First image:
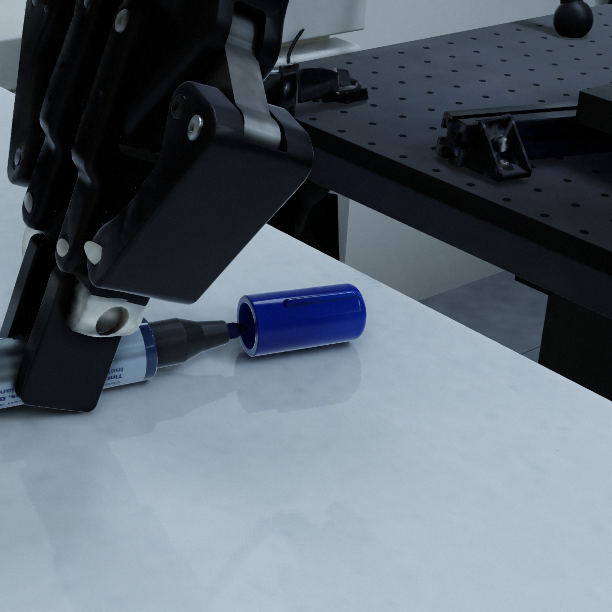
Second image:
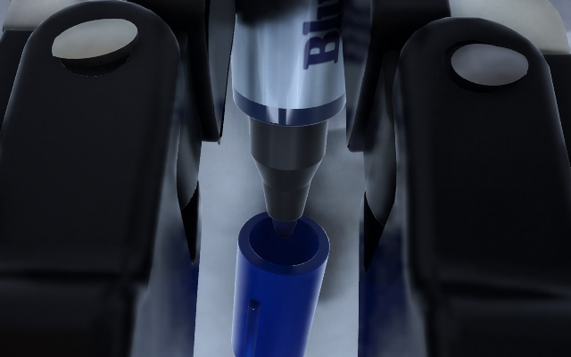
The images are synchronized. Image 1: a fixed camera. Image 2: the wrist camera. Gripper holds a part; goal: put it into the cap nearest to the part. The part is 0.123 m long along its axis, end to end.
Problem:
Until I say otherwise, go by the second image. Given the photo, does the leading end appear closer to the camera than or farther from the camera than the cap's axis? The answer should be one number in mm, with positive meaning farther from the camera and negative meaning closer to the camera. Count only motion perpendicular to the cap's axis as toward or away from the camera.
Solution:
0.6
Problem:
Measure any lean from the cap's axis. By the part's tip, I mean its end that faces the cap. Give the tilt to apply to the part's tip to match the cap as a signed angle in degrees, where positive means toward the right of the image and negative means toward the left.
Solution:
-5°
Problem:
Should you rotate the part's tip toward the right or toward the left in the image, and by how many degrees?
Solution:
Toward the left, 5°
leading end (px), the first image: (246, 327)
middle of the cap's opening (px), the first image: (247, 325)
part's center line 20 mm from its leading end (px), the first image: (182, 339)
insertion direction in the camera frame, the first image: [0.92, -0.12, 0.37]
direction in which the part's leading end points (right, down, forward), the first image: [0.89, -0.16, 0.44]
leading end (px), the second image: (284, 237)
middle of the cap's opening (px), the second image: (284, 239)
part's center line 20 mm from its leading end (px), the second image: (287, 152)
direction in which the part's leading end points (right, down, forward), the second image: [-0.03, 0.79, 0.61]
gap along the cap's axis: 0.1 mm
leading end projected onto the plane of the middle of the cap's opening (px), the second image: (284, 237)
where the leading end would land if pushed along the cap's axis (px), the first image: (247, 327)
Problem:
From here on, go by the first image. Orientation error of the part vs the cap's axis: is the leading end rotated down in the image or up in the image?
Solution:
up
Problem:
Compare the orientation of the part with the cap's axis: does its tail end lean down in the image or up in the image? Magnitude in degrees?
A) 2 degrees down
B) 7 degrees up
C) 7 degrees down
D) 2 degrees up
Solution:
A
